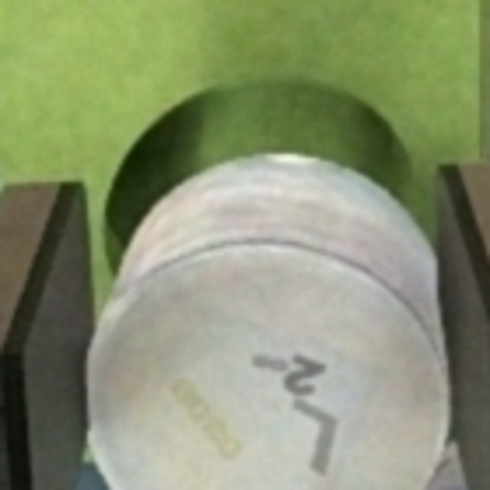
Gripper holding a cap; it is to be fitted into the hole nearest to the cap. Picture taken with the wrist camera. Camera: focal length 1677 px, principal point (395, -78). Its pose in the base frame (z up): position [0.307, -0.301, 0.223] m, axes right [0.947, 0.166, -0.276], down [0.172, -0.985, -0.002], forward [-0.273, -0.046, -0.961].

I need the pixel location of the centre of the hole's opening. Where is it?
(263, 220)

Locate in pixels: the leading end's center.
(281, 302)

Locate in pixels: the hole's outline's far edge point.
(301, 348)

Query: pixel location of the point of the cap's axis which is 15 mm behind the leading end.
(270, 376)

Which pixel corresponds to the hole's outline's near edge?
(224, 82)

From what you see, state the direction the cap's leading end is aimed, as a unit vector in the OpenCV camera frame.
[0.00, -0.24, 0.97]

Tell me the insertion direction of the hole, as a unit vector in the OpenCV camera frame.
[-0.22, -0.33, 0.92]

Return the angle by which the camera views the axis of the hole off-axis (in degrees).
31

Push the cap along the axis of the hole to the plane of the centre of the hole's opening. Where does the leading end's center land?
(262, 235)

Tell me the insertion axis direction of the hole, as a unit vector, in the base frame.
[-0.51, 0.25, -0.82]

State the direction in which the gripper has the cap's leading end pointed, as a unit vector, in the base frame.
[-0.30, 0.19, -0.93]

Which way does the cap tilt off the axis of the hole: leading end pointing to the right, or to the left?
Right

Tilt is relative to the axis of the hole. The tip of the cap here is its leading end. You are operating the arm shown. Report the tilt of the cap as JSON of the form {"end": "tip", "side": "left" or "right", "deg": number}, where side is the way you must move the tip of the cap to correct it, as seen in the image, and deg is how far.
{"end": "tip", "side": "left", "deg": 11}

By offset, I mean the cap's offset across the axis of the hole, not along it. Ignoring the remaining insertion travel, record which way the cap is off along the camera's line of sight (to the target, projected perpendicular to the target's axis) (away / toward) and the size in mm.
Away, 1.7 mm

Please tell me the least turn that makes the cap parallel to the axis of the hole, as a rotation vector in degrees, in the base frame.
[4, 13, 1]

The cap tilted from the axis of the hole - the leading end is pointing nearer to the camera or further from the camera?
Further

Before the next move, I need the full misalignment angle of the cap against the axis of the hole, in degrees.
14

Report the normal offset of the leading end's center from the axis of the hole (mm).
1.8
